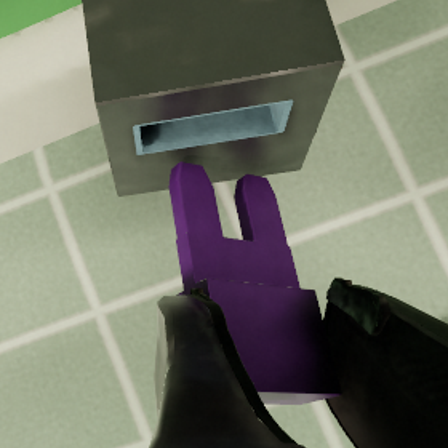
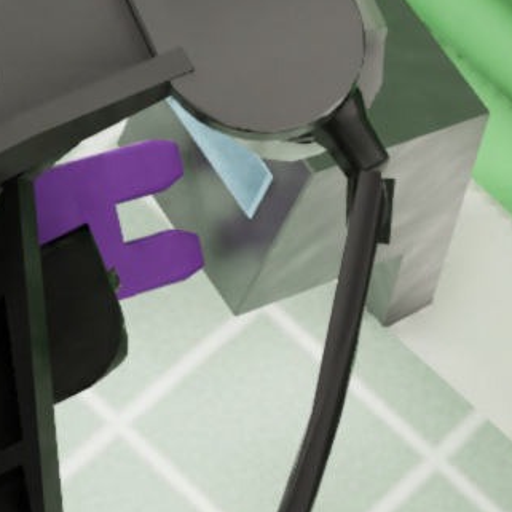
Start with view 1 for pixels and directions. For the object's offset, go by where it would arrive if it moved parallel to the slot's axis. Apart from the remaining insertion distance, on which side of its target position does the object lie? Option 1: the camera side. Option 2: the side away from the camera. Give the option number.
2
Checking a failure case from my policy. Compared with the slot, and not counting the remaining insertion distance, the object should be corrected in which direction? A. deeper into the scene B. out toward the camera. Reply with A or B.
B
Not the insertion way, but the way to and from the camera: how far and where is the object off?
16.7 mm too far from the camera
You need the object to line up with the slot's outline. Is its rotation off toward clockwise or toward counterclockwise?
It's off toward clockwise.
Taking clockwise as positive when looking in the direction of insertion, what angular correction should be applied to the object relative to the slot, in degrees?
-35°
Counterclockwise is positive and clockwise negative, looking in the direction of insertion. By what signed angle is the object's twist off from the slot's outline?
-35°
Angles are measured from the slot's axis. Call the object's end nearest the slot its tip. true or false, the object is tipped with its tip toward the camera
false
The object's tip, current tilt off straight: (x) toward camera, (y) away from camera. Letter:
y
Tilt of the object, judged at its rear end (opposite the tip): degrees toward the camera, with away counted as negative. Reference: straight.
4°
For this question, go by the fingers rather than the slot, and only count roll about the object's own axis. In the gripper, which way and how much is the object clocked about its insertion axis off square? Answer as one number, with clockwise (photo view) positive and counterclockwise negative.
21°
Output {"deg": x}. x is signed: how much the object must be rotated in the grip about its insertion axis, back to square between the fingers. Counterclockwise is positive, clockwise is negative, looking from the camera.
{"deg": 21}
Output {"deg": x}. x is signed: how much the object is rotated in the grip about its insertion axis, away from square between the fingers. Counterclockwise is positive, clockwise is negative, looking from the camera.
{"deg": -21}
